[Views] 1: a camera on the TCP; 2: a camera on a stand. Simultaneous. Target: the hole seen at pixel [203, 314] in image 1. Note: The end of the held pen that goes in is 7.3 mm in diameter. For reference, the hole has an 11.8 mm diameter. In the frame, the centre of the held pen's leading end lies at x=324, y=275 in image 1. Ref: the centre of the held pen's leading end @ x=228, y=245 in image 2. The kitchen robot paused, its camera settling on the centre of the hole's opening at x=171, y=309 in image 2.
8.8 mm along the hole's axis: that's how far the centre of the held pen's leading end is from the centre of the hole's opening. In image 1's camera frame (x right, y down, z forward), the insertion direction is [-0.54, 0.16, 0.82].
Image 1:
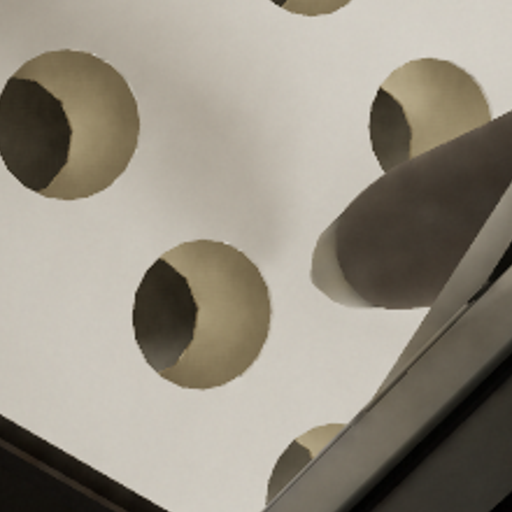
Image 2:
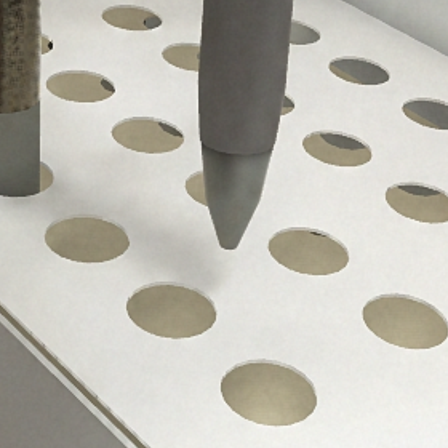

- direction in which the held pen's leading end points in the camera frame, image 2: [-0.08, 0.91, 0.41]
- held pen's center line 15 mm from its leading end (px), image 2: x=237, y=138
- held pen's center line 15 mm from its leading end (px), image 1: x=396, y=245
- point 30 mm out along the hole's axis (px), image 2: x=199, y=108
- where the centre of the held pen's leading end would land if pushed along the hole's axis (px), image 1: x=280, y=278
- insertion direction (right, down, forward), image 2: [-0.14, 0.85, 0.51]
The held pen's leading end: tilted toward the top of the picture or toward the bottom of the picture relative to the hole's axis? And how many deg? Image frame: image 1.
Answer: 7.0° down
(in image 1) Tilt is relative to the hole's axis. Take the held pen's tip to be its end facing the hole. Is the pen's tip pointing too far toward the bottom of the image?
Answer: Yes
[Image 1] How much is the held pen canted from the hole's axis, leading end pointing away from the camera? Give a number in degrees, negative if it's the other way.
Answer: 2.8
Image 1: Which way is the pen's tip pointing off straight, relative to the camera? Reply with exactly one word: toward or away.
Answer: away
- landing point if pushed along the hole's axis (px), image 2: x=219, y=299
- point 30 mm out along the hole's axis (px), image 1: x=360, y=307
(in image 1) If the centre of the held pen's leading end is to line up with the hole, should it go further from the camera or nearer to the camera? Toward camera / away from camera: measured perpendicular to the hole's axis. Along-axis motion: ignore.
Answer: nearer
